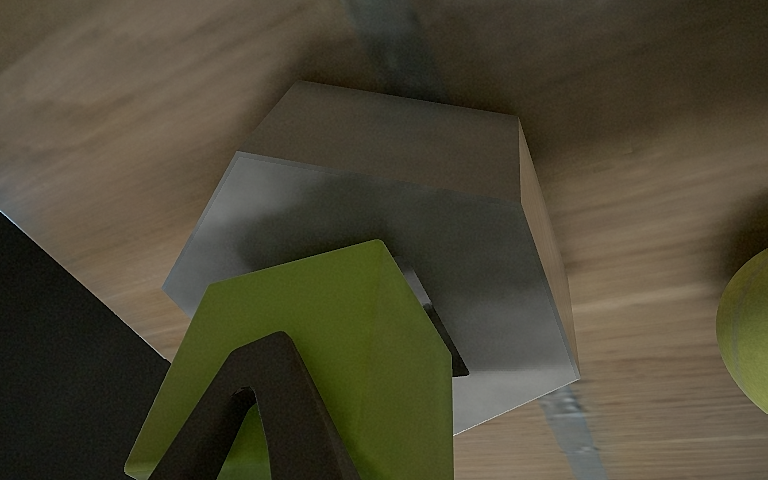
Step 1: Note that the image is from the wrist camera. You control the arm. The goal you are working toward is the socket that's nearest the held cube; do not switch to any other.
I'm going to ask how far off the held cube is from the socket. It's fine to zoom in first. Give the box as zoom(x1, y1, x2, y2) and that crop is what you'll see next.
zoom(30, 30, 480, 480)
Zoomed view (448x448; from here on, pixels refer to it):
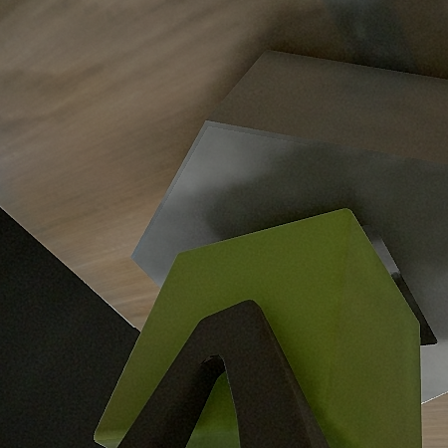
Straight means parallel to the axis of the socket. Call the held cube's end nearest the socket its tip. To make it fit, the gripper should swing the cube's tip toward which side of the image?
Right
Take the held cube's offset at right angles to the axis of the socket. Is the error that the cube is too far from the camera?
No
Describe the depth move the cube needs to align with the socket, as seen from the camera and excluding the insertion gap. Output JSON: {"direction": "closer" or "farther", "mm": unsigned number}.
{"direction": "farther", "mm": 12}
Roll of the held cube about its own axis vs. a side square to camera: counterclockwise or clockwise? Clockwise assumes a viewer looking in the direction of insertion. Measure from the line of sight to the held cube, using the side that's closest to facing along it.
Counterclockwise
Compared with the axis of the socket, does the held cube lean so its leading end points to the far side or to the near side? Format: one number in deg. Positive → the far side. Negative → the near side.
-2
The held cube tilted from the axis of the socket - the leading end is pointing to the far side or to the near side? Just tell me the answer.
Near side
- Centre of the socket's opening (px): (330, 301)
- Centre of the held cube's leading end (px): (304, 288)
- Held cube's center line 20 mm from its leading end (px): (293, 346)
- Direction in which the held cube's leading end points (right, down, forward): [0.09, -0.69, 0.72]
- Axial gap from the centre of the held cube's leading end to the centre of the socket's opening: 7 mm
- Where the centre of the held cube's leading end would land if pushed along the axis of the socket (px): (311, 271)
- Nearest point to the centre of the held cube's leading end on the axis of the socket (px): (324, 319)
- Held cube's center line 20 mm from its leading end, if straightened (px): (285, 343)
